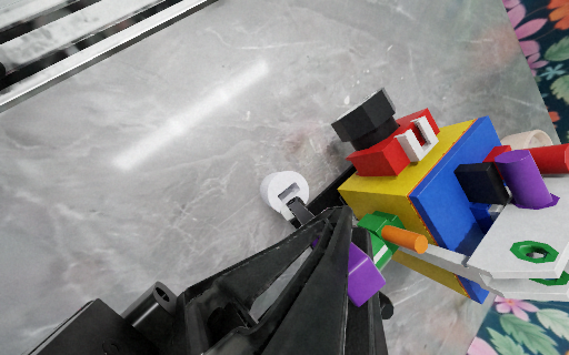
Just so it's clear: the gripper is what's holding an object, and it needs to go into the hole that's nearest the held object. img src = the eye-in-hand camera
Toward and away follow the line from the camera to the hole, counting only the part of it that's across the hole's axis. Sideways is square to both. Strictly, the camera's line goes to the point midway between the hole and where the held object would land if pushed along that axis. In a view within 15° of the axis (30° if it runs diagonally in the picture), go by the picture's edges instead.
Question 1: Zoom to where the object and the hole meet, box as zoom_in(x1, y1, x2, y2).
zoom_in(240, 140, 360, 260)
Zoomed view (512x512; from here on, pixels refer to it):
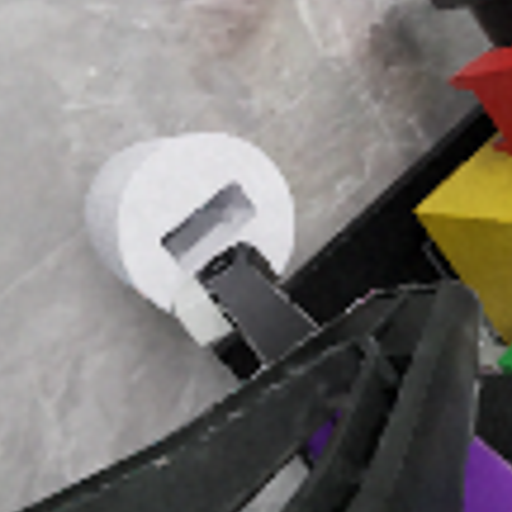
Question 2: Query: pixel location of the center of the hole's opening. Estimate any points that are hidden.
x=210, y=226
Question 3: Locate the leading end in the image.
x=217, y=279
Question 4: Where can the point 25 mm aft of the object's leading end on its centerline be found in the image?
x=242, y=310
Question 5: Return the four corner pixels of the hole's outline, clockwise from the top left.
x=158, y=240, x=234, y=177, x=260, y=212, x=185, y=275
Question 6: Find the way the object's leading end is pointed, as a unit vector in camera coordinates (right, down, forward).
[-0.16, -0.08, 0.98]
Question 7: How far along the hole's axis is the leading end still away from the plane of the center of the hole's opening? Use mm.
Can't tell exactly at this size: probably 0 to 7 mm. A closer look would settle it.
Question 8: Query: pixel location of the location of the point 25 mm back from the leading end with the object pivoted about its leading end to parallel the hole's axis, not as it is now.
x=258, y=297
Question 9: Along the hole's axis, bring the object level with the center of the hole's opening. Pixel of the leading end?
x=214, y=278
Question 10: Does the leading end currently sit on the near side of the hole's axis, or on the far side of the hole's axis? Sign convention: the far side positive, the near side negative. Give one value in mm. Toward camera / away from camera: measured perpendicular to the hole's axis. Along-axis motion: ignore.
+5
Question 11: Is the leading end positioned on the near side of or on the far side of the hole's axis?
far side
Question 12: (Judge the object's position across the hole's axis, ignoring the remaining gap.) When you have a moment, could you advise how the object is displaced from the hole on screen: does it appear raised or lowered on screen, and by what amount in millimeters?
Lowered, 11 mm
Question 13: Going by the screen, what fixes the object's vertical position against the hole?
Bring it higher
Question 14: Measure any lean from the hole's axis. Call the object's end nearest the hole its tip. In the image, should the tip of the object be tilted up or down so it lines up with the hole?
down
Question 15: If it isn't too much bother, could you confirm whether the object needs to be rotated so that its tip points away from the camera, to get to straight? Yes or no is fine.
No
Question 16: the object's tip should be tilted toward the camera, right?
yes
